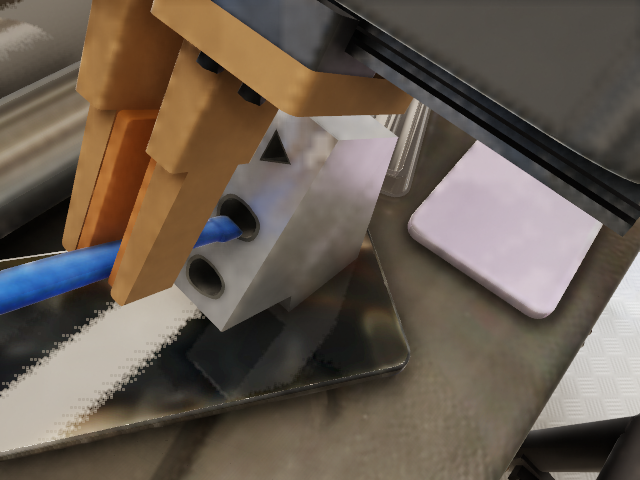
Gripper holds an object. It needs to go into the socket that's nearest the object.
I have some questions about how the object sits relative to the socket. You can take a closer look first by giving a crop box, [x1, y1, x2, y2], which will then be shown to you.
[170, 170, 270, 270]
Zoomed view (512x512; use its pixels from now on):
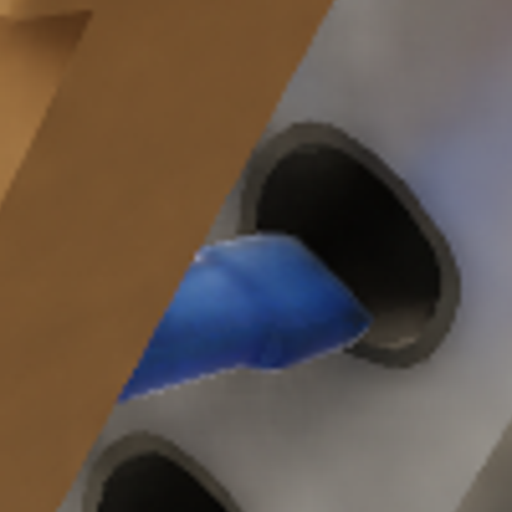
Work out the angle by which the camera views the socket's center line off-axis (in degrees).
39
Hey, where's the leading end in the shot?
(333, 280)
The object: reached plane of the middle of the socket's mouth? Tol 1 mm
yes
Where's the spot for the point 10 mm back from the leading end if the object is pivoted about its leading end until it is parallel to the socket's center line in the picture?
(213, 312)
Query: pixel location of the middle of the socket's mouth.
(346, 251)
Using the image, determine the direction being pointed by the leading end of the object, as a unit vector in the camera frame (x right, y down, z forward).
[0.50, -0.21, 0.84]
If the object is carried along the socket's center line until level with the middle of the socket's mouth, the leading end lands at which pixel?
(338, 279)
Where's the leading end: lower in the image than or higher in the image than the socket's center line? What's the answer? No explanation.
lower
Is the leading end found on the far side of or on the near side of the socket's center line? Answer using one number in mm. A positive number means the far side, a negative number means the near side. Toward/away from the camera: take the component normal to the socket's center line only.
+1
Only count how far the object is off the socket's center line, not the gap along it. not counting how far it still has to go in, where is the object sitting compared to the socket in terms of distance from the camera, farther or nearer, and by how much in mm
farther, 1 mm
